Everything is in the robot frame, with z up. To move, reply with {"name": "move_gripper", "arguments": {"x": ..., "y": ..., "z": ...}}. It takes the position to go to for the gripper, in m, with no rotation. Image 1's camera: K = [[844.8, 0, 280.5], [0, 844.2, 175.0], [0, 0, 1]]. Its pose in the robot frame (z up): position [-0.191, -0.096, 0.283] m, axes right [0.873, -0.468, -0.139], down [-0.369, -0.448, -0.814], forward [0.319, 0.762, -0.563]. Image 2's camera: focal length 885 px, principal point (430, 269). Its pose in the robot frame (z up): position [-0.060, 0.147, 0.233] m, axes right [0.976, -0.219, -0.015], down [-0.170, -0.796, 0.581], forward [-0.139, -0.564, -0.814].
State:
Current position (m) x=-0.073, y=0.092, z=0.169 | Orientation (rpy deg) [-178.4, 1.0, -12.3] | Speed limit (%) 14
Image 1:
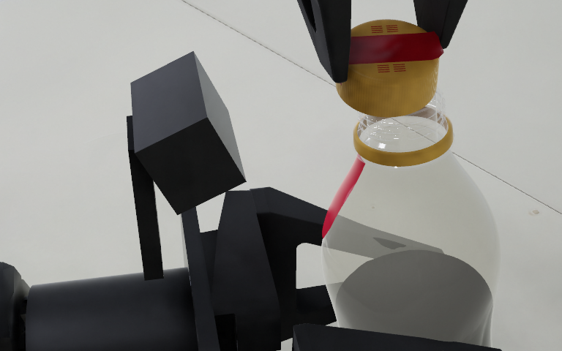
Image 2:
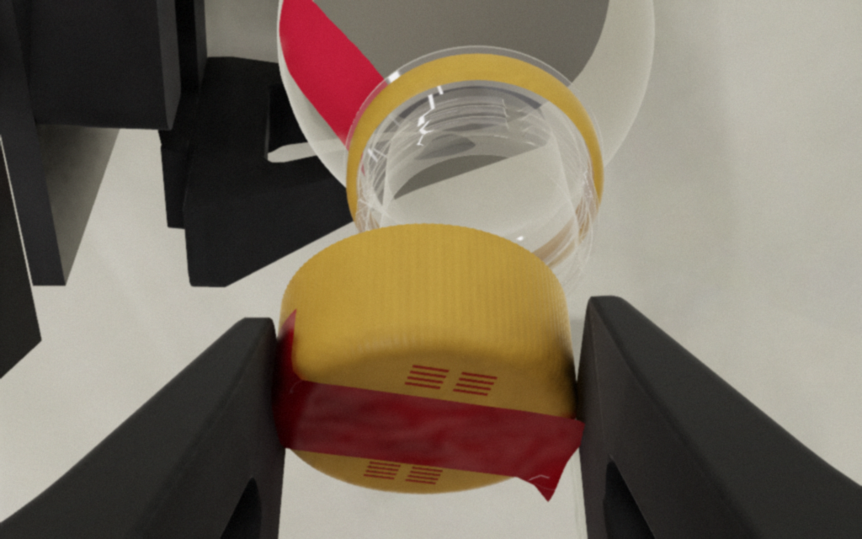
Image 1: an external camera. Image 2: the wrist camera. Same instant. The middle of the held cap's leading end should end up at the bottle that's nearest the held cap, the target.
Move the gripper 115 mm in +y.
{"name": "move_gripper", "arguments": {"x": -0.073, "y": 0.207, "z": 0.169}}
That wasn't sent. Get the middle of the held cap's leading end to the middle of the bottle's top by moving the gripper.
{"name": "move_gripper", "arguments": {"x": -0.066, "y": 0.095, "z": 0.161}}
